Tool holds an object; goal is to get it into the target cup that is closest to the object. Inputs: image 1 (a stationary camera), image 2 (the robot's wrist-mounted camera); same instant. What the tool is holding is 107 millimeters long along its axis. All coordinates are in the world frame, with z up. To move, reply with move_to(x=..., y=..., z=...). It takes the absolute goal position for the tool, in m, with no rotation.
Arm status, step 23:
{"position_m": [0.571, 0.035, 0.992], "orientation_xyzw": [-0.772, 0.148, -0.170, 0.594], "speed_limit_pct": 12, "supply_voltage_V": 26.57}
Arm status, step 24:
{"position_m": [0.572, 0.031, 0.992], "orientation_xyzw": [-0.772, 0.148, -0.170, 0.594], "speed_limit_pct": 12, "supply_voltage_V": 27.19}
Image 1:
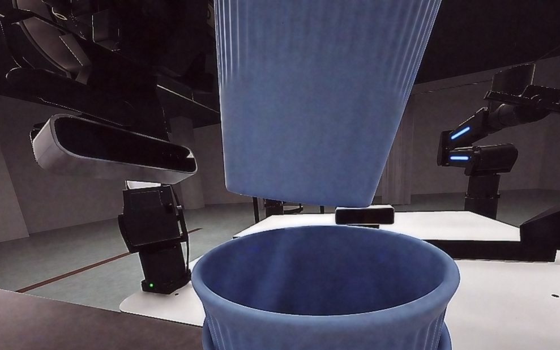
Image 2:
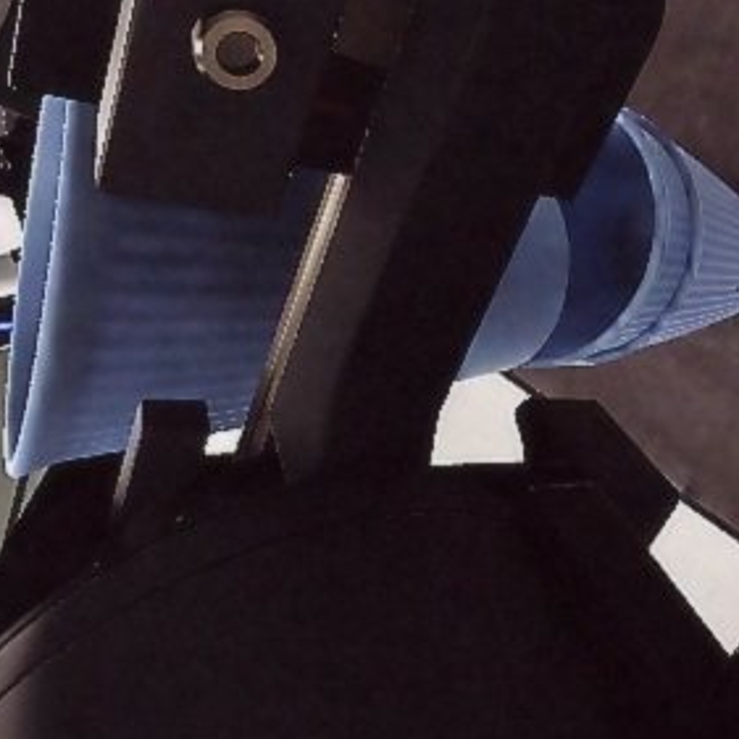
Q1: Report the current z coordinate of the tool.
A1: 0.992

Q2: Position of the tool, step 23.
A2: [0.571, 0.035, 0.992]

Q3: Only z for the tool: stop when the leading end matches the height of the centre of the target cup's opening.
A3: move_to(x=0.572, y=0.031, z=0.974)

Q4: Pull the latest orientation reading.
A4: [-0.772, 0.148, -0.170, 0.594]

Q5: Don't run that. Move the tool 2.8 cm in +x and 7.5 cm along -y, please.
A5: move_to(x=0.600, y=-0.044, z=0.992)
